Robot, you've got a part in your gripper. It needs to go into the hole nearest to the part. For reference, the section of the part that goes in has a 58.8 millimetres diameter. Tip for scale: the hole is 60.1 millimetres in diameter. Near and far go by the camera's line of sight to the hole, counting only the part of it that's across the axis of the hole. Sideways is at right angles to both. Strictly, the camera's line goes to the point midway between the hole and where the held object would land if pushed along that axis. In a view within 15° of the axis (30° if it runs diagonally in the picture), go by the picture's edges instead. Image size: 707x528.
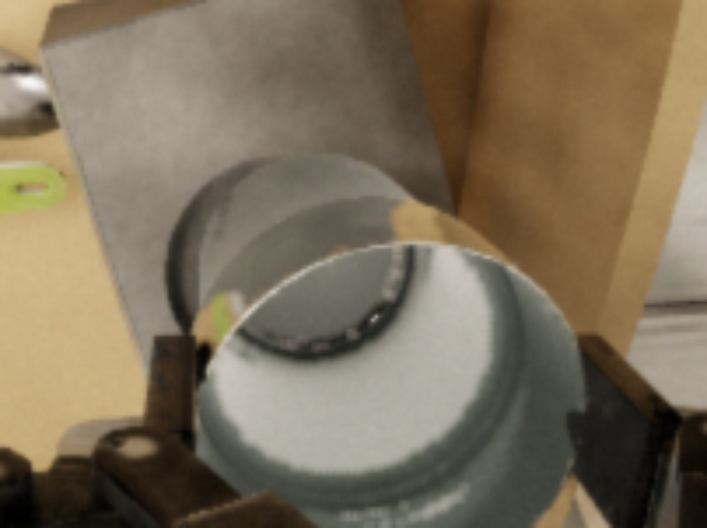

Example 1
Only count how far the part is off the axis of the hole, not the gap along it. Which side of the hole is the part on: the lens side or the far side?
the far side

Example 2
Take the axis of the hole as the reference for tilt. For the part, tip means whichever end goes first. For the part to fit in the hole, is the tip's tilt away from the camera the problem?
Yes

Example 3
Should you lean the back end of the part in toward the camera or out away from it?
away

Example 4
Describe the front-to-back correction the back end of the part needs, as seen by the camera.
Leaning away from the camera

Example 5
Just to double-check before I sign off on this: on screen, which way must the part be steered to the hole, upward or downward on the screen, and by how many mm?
Downward, 7 mm

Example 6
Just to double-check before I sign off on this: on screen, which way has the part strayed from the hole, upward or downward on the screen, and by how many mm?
Upward, 7 mm

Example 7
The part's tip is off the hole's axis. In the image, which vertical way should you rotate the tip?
Down

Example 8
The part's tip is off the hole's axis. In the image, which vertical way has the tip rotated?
Up

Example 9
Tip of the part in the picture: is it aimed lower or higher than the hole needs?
higher
